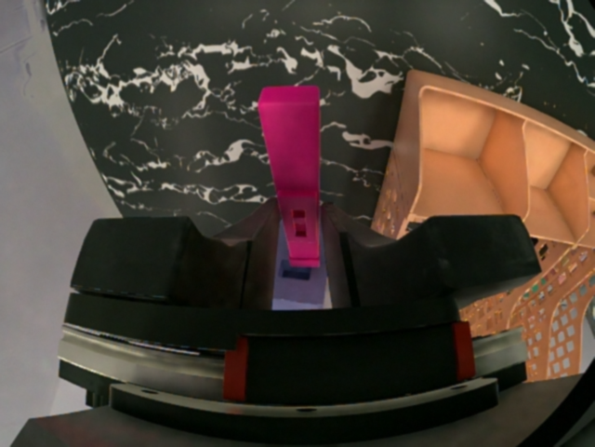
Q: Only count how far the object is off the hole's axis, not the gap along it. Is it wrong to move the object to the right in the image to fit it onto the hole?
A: Yes
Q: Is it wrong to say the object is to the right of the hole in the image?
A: No
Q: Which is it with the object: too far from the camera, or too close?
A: Too far from the camera, 4 mm.
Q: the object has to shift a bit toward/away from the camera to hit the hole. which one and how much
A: toward, 4 mm
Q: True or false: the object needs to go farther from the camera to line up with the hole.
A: False
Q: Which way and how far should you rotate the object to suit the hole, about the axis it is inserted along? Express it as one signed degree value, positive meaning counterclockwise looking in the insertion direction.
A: -6°
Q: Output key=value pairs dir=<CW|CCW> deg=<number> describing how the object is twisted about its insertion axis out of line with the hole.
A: dir=CCW deg=6
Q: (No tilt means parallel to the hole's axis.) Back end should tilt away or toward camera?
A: away
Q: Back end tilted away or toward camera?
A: toward
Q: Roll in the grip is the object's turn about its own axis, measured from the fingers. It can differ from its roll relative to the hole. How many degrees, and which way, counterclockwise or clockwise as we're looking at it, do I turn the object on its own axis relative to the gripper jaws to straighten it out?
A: 4 degrees counterclockwise
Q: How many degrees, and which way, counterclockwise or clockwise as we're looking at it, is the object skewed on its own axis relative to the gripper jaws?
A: 4 degrees clockwise
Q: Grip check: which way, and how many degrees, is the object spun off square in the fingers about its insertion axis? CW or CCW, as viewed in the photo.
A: CW 4°
